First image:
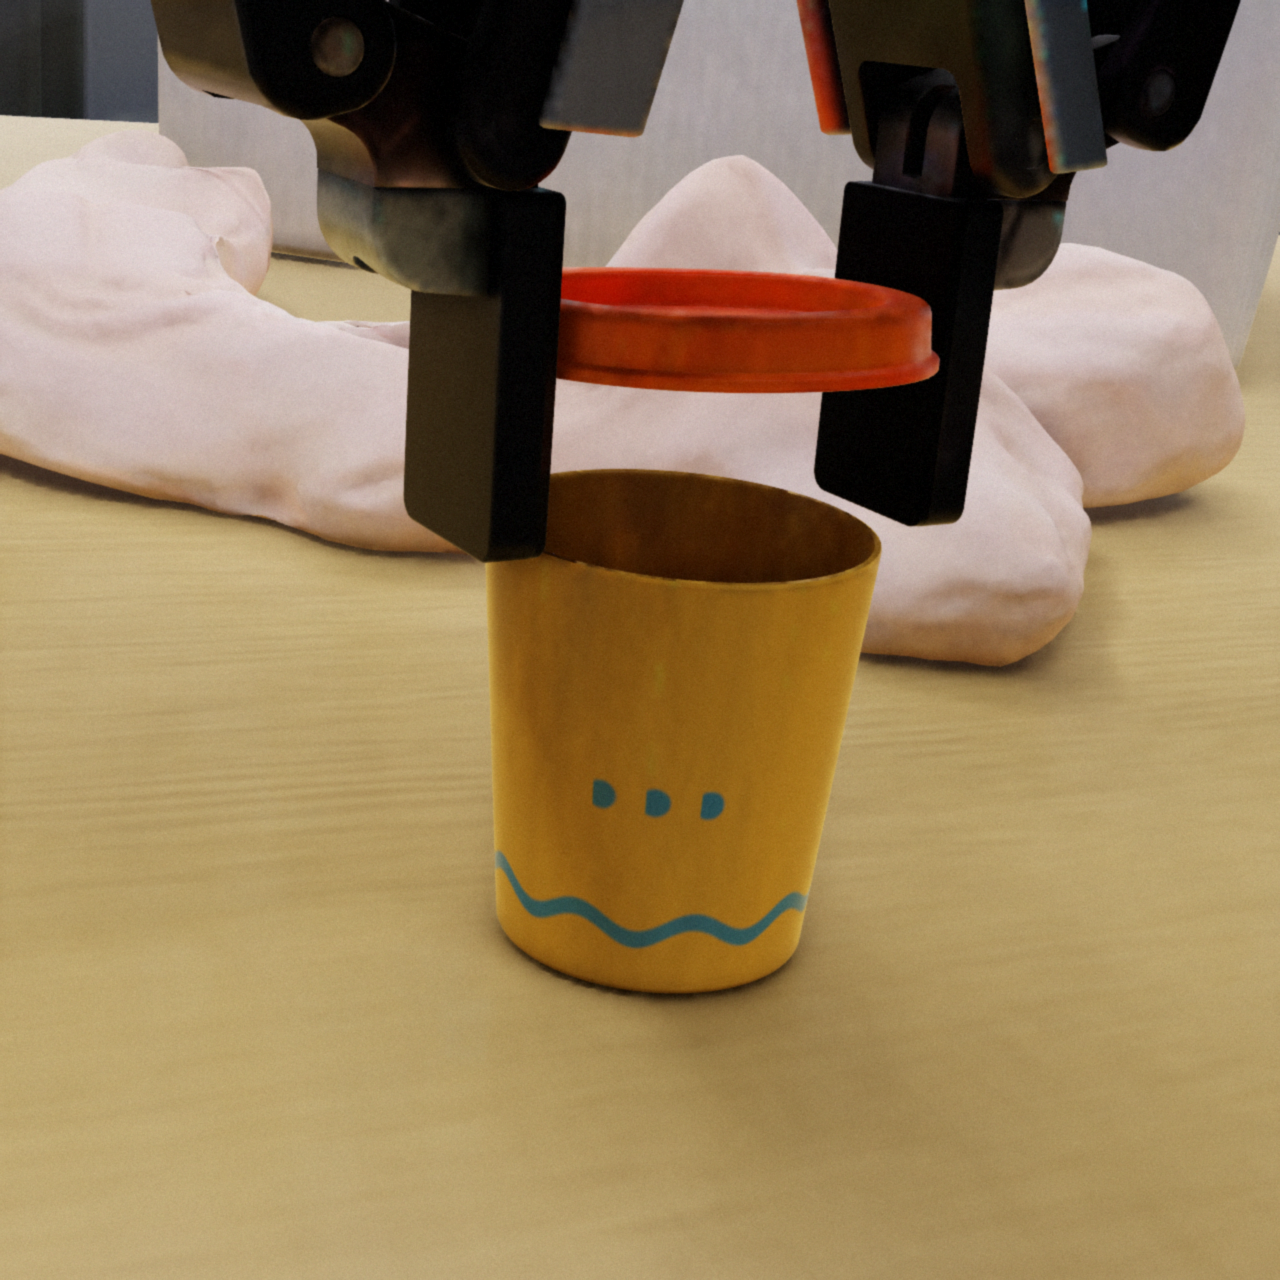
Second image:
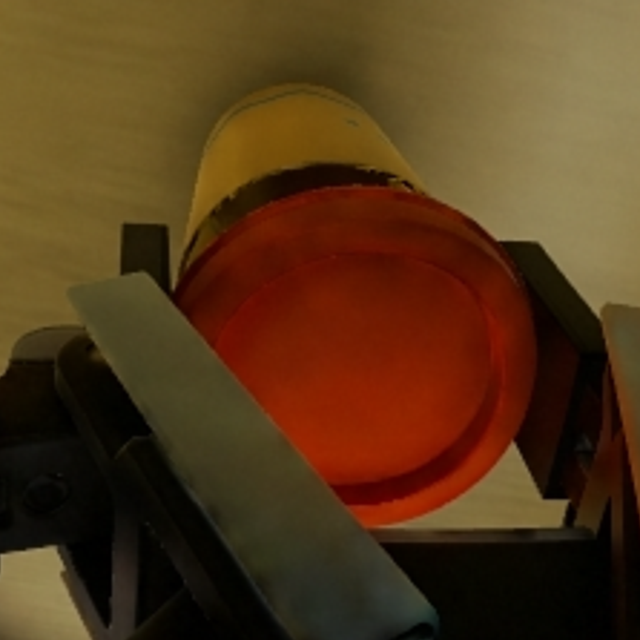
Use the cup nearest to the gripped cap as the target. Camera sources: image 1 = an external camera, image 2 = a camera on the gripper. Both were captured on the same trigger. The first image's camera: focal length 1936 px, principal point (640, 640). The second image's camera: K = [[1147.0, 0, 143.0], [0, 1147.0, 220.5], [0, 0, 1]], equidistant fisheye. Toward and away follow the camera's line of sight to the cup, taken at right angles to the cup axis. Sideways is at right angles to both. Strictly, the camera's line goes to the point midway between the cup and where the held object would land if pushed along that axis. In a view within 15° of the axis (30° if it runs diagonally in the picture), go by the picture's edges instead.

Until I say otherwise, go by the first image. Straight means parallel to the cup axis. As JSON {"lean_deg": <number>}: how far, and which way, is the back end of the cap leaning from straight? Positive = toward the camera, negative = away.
{"lean_deg": -3}
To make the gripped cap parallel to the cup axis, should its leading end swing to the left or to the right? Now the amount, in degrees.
4° left
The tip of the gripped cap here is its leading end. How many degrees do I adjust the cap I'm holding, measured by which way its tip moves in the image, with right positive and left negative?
-4°
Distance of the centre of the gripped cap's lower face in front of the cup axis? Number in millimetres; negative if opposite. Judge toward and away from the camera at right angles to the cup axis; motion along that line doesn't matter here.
0
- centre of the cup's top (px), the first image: (684, 522)
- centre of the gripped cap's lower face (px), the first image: (700, 359)
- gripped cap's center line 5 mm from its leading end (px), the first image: (702, 314)
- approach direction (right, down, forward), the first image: [-0.10, 0.93, 0.34]
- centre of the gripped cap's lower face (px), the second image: (347, 359)
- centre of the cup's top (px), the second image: (327, 300)
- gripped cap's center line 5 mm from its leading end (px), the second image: (354, 379)
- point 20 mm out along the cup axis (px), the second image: (349, 360)
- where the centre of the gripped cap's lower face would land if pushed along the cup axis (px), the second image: (327, 302)
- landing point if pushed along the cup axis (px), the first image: (683, 521)
